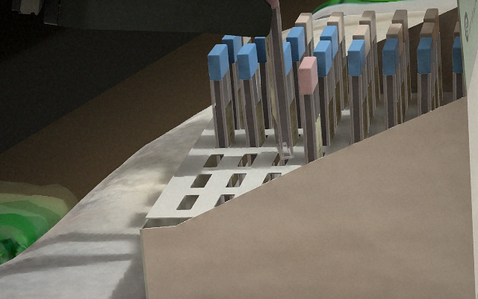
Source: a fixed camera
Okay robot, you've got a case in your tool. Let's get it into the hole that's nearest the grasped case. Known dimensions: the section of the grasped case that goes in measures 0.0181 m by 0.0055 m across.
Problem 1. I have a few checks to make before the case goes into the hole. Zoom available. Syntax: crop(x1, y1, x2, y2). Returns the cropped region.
crop(170, 0, 380, 210)
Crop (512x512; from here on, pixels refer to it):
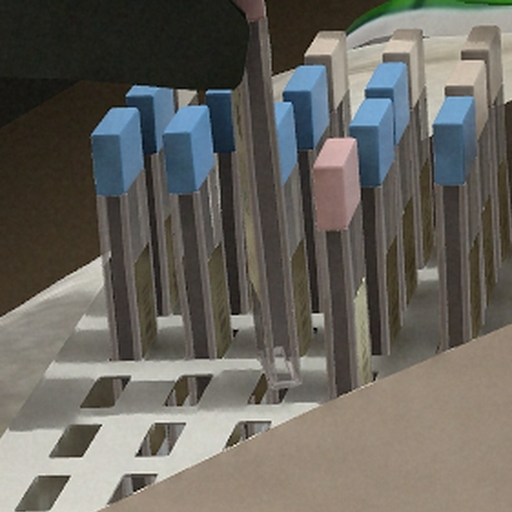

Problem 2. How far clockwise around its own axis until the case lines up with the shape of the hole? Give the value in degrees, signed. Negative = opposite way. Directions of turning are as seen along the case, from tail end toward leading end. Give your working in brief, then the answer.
Across its leading end, its midline runs from (263, 372) to (295, 368)
Matched to the hole, that would run from (263, 371) to (295, 370)
So it's rolled about 16° counterclockwise
Answer: 16

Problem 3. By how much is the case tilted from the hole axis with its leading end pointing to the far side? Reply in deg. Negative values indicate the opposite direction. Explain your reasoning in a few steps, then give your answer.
If it were straight, the case would be seen about 73° from end-on
It's seen about 70° from end-on
Its tail end leans 73 - 70 = 3° to the near side, so its leading end points to the far side
Answer: 3

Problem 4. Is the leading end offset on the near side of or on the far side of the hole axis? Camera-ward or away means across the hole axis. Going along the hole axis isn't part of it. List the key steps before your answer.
Leading end at (279, 370), hole at (271, 388)
Gap along the axis ≈ 3.6 mm
Pushed straight in, it lands at (281, 391)
Its miss has a component of 3.3 px to the near side
Scale that way ≈ 1.79 px/mm
Offset = 3.3 / 1.79 = 1.8 mm
Answer: near side

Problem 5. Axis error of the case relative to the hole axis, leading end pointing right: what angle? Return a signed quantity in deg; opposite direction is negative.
1

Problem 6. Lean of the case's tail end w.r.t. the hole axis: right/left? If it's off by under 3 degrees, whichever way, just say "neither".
neither

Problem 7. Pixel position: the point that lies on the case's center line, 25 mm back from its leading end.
(265, 227)

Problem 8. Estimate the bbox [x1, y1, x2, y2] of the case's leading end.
[256, 350, 303, 391]

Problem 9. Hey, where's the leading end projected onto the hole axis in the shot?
(269, 368)
